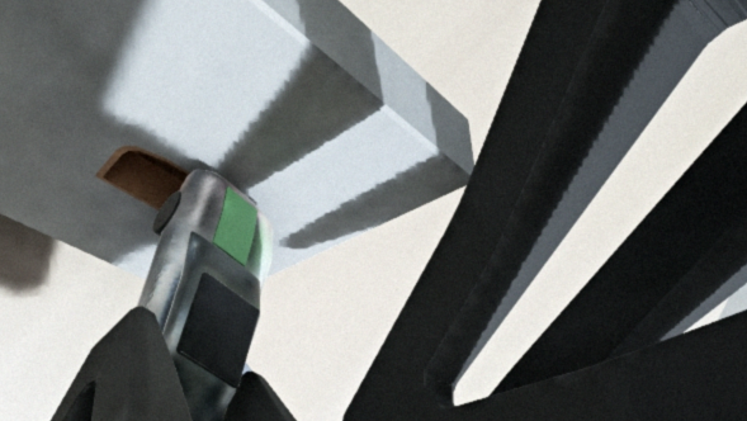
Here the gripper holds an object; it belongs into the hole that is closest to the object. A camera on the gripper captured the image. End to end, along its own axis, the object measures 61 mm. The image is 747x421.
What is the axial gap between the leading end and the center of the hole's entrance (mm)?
1 mm
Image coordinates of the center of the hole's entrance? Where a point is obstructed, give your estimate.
(166, 188)
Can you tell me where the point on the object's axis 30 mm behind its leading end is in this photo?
(191, 319)
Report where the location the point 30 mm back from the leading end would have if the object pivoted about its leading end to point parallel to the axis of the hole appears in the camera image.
(225, 327)
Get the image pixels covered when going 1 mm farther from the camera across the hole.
3.1
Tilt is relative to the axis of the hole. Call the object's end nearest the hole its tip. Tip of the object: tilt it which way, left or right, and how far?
12° to the left
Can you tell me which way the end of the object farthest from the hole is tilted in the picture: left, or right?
Left
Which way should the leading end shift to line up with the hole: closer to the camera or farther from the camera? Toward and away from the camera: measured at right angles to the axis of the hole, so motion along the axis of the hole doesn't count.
farther
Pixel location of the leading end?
(233, 193)
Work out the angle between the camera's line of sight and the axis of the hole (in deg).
51 degrees
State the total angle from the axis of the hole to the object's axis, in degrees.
12 degrees
